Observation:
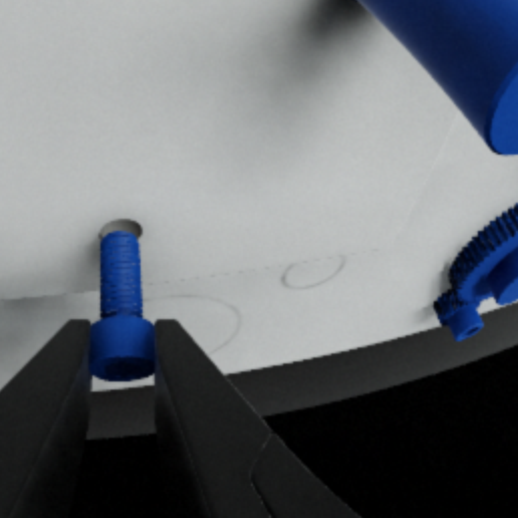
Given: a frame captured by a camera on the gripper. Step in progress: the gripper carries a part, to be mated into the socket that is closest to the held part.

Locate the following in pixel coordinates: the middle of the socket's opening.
[120, 233]
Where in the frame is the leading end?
[119, 243]
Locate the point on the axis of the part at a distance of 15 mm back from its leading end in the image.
[121, 305]
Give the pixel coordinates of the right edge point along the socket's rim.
[141, 230]
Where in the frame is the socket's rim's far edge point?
[122, 246]
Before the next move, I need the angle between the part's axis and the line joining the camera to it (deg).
53.4
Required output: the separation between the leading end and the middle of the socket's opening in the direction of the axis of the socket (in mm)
2
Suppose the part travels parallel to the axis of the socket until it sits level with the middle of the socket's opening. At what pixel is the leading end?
[118, 233]
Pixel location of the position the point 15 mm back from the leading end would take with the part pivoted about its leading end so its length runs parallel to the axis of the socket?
[127, 305]
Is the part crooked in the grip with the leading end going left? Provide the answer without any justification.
yes
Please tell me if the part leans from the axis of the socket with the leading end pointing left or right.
right
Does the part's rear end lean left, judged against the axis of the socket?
yes
